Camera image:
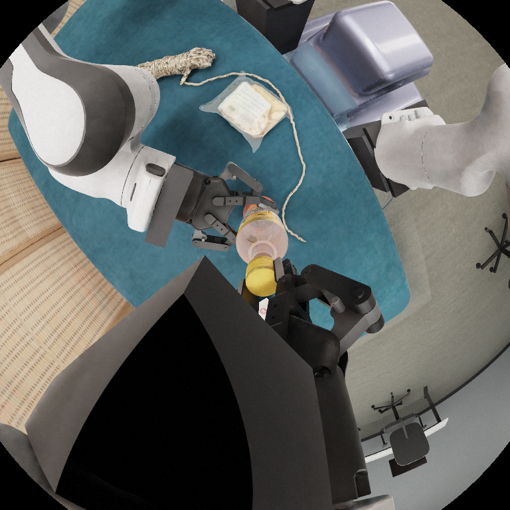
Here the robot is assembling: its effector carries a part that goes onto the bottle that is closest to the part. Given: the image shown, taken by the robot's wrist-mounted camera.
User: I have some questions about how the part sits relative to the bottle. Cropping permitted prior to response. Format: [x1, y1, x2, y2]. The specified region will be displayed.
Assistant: [240, 220, 340, 320]
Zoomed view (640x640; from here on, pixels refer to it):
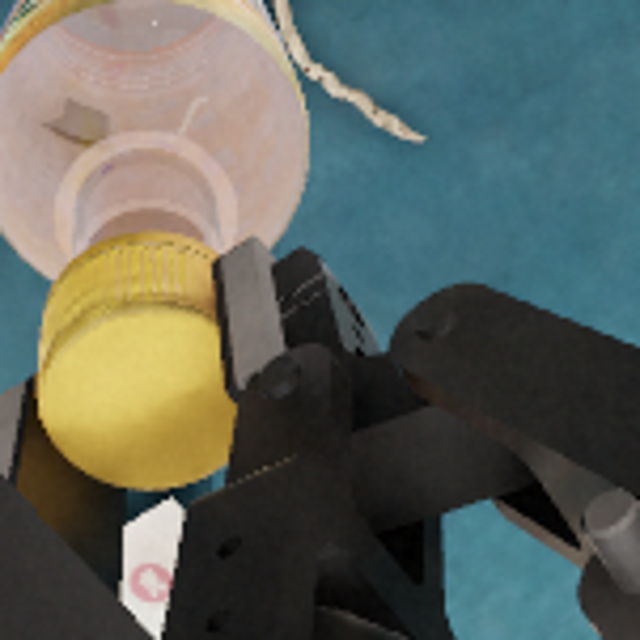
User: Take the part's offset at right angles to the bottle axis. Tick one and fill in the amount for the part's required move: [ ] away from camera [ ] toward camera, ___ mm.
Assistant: Away from camera, 6 mm
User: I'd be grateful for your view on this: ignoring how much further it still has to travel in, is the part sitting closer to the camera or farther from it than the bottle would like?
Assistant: closer
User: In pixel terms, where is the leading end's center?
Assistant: (149, 327)
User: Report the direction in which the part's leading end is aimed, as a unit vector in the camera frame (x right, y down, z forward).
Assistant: [0.03, -0.41, 0.91]
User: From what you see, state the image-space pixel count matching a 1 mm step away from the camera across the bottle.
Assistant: 5.4
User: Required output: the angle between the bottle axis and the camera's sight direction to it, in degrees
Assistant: 27.4 deg
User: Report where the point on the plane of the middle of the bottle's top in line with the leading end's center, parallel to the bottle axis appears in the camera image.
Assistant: (147, 237)
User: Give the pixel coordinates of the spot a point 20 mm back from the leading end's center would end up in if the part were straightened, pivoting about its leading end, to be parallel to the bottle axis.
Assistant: (151, 404)
